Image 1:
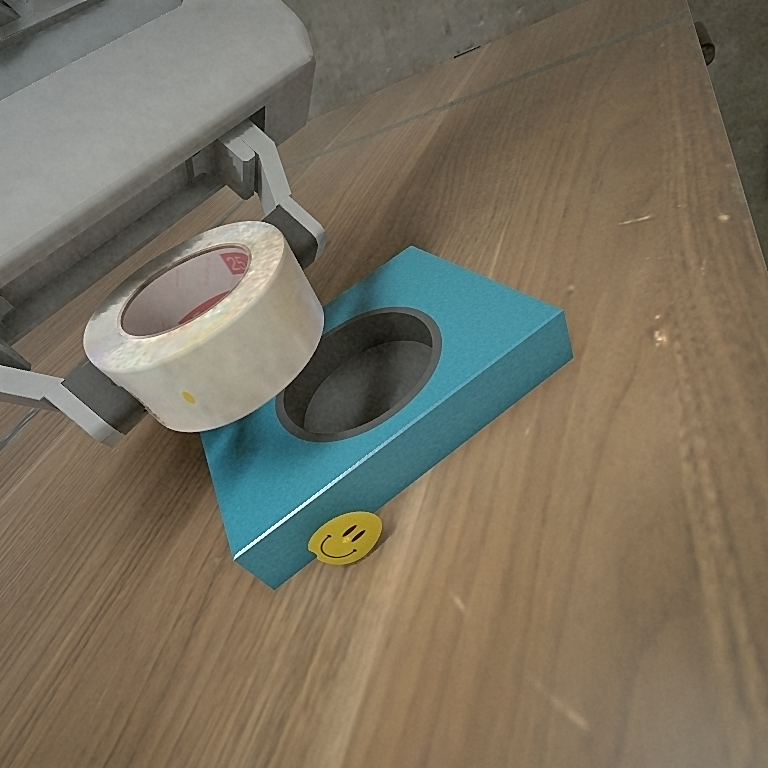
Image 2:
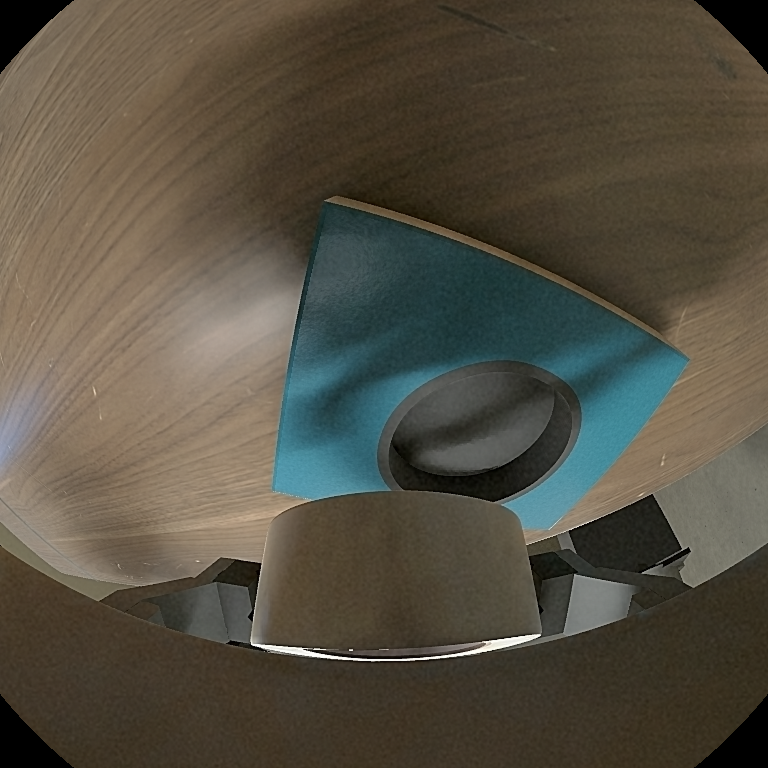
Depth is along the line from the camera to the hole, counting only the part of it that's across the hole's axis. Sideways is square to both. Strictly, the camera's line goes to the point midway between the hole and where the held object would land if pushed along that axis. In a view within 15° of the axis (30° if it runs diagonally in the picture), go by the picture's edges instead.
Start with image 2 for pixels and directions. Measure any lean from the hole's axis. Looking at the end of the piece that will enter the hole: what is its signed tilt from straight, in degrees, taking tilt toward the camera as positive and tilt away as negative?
7°
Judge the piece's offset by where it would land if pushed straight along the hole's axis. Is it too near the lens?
Yes
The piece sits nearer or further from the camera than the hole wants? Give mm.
Nearer, 10.5 mm.
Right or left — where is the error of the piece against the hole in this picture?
Left
